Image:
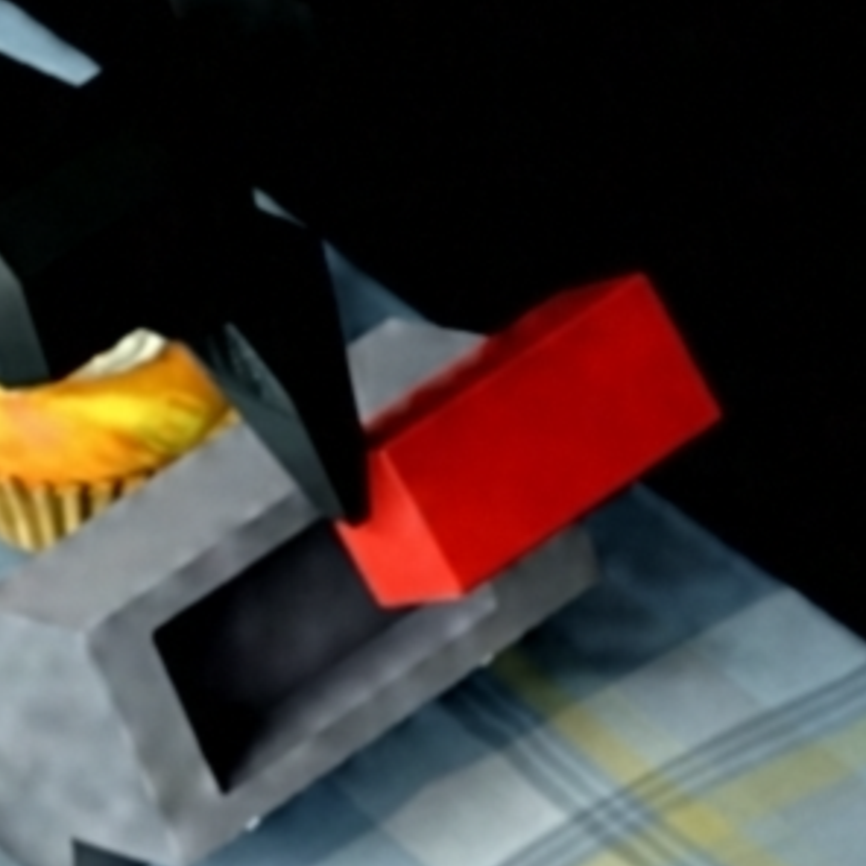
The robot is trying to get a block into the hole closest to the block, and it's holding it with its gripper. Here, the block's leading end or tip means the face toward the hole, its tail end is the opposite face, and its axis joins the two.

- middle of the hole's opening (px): (326, 619)
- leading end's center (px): (473, 446)
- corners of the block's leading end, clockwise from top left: (299, 462), (563, 286), (642, 430), (381, 608)
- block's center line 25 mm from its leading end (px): (542, 435)
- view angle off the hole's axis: 35 degrees
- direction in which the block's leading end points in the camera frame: [-0.40, 0.03, 0.92]
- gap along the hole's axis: 23.8 mm
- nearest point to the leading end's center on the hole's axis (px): (405, 638)
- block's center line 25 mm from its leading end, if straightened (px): (560, 463)
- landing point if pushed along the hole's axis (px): (392, 430)

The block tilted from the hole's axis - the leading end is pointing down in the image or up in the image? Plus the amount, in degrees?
down, 9 degrees

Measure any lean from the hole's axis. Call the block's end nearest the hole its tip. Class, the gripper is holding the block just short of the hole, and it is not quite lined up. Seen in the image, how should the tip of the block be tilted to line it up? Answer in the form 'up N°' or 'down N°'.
up 9°

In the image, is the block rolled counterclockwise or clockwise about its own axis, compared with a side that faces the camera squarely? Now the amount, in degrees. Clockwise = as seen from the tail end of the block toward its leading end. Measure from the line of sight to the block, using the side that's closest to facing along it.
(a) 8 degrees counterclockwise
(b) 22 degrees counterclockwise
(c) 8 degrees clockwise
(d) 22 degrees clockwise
b

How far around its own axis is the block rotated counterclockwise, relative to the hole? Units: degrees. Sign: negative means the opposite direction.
0

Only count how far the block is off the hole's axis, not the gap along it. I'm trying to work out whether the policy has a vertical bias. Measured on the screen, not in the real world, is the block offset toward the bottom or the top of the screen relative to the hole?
Top

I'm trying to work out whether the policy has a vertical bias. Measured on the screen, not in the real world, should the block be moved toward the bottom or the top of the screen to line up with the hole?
Bottom

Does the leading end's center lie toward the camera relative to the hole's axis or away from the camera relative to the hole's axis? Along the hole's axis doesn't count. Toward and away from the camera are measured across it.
away

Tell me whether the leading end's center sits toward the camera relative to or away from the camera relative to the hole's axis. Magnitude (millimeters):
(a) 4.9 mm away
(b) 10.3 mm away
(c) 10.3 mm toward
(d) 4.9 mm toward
a

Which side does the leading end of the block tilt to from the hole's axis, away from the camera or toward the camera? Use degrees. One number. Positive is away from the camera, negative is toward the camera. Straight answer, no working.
10

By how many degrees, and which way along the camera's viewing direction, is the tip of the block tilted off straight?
10° away from the camera
